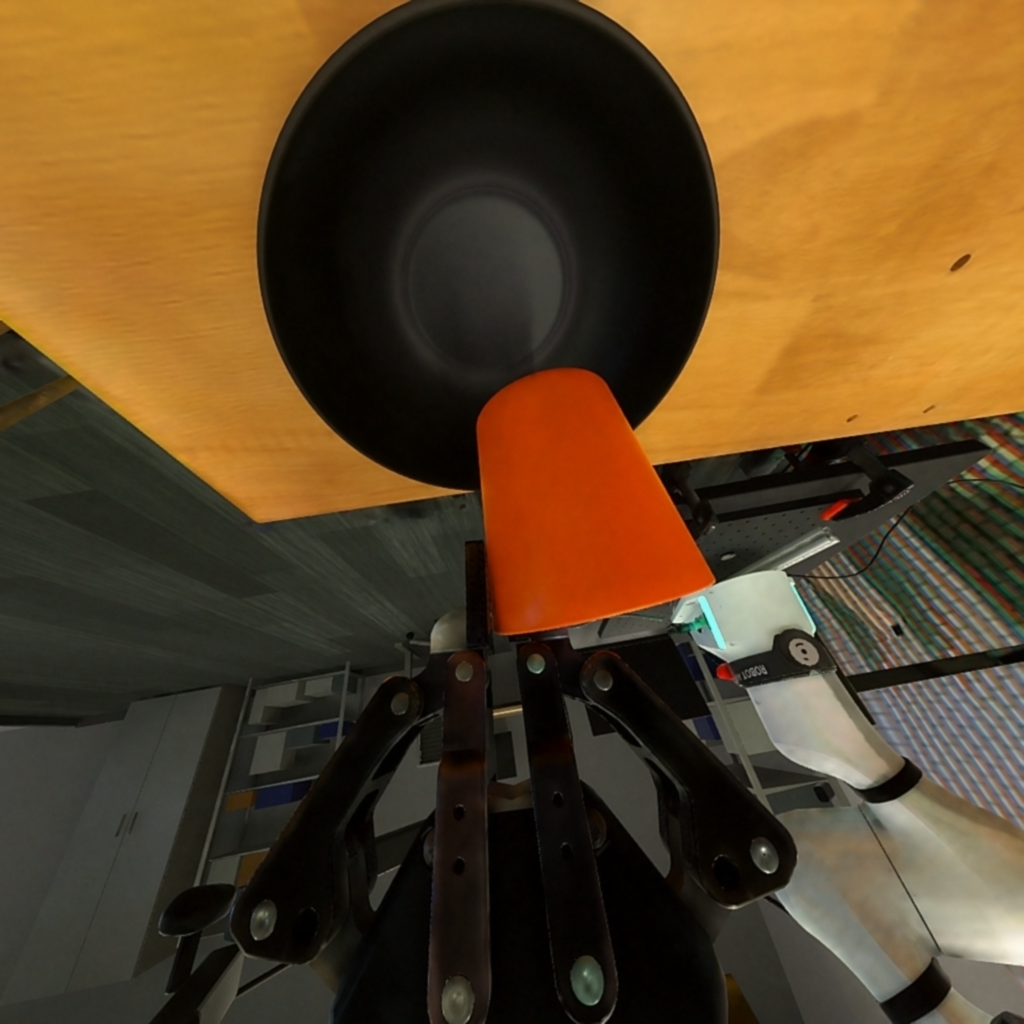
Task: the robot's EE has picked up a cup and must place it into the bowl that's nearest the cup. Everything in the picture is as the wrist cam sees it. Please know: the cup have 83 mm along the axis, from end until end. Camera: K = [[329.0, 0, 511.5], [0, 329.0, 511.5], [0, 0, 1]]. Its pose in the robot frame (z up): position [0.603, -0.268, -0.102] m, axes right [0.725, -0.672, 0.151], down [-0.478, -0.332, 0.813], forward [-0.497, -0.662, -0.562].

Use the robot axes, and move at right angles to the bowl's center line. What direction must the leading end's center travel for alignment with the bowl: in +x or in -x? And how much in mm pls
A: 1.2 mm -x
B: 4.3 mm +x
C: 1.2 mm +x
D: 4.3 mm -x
A
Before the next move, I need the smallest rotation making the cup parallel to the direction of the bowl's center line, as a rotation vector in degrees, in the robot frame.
[-18, 9, 0]
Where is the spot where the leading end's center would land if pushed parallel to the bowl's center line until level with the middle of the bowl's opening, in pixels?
(532, 386)
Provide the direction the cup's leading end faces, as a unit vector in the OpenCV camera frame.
[-0.24, -0.94, 0.24]
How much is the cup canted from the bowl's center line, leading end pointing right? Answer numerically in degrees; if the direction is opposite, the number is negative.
0
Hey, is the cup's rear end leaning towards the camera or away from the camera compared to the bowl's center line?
Away
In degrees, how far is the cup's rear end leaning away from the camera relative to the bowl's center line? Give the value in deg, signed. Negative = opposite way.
20
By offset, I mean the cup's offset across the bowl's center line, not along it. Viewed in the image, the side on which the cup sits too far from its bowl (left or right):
Right
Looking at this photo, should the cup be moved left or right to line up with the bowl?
It should be moved left.
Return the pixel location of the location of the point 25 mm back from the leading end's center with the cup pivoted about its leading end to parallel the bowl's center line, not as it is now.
(552, 450)
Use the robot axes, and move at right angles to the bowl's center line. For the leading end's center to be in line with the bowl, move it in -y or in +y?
+y
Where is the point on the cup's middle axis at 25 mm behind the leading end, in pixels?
(555, 462)
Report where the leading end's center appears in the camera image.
(539, 409)
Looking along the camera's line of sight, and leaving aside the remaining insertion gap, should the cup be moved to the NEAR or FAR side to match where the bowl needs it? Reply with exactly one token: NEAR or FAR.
NEAR
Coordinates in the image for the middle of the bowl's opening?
(504, 364)
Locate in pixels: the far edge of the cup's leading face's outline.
(545, 436)
